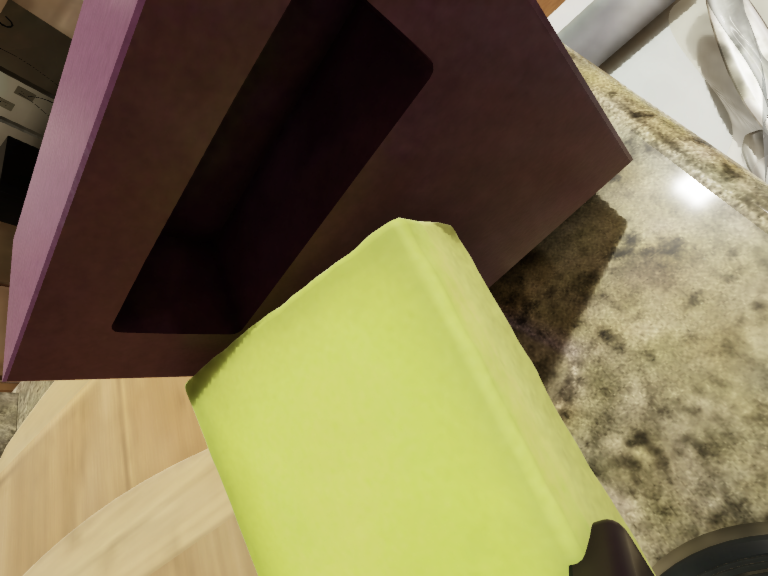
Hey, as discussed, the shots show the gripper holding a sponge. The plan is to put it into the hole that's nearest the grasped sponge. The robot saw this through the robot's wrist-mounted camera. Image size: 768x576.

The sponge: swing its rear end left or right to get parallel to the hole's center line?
Left
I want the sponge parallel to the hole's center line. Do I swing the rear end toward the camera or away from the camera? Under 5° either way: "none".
Toward
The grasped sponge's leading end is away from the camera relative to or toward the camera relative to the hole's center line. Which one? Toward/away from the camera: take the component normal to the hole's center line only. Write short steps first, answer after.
Leading end at [300, 307], hole at [258, 212]
Gap along the axis ≈ 9.0 mm
Pushed straight in, it lands at [288, 276]
Its miss has a component of 69.4 px away from the camera
Scale that way ≈ 3.39 px/mm
Offset = 69.4 / 3.39 = 20.5 mm
So: Away
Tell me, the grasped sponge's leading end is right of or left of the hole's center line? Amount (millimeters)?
Right, 0.8 mm
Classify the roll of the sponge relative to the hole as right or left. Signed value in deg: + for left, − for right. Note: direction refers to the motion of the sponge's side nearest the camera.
0
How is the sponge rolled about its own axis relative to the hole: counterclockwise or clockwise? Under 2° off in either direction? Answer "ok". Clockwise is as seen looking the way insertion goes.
ok
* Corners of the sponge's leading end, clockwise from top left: [181, 379], [387, 208], [447, 217], [255, 359]
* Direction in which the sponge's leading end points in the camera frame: [-0.45, -0.87, 0.21]
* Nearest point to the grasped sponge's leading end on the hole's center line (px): [272, 246]
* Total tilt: 19°
